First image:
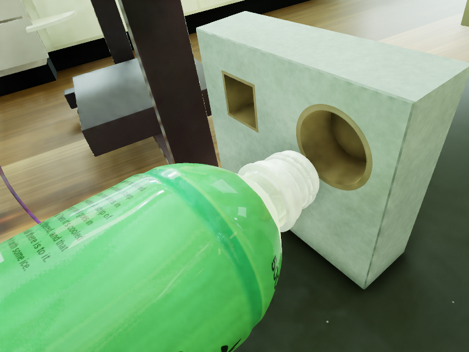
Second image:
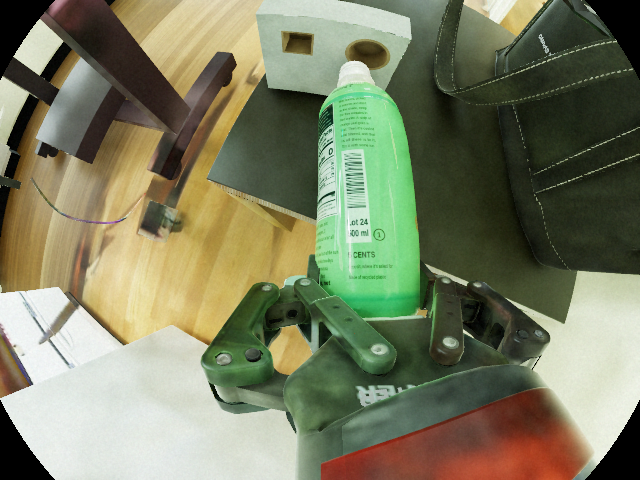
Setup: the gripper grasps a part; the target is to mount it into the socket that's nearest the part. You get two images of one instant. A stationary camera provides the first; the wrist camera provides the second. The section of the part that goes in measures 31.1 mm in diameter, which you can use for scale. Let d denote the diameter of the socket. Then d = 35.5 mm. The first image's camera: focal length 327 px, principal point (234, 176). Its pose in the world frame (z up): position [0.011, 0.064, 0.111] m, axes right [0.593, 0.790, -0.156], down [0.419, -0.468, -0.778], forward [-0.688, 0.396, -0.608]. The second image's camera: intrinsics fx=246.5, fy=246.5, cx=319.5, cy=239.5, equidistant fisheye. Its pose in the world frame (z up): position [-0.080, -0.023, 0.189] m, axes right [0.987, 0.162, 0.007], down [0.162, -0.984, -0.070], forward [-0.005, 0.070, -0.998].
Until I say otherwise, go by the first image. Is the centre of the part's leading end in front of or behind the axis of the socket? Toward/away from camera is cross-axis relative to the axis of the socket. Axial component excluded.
behind
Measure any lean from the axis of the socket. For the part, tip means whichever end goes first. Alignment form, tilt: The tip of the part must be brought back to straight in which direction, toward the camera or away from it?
The tip must be brought back 10° toward the camera.
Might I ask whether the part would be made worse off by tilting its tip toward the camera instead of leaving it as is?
No
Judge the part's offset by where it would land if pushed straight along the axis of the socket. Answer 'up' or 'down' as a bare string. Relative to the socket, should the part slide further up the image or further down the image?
up
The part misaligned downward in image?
Yes
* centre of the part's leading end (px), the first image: (296, 175)
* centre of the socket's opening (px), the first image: (330, 149)
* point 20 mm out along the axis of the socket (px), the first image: (297, 170)
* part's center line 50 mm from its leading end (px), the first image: (216, 234)
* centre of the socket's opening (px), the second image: (367, 55)
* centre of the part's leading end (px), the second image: (354, 70)
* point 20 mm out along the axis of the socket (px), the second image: (366, 69)
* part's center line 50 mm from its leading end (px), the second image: (358, 109)
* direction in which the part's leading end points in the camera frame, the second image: [0.01, -0.98, 0.17]
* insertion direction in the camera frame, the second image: [0.16, -0.98, 0.07]
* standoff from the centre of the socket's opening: 12 mm
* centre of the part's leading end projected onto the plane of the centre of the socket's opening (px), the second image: (355, 62)
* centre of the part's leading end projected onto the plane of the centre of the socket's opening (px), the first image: (313, 163)
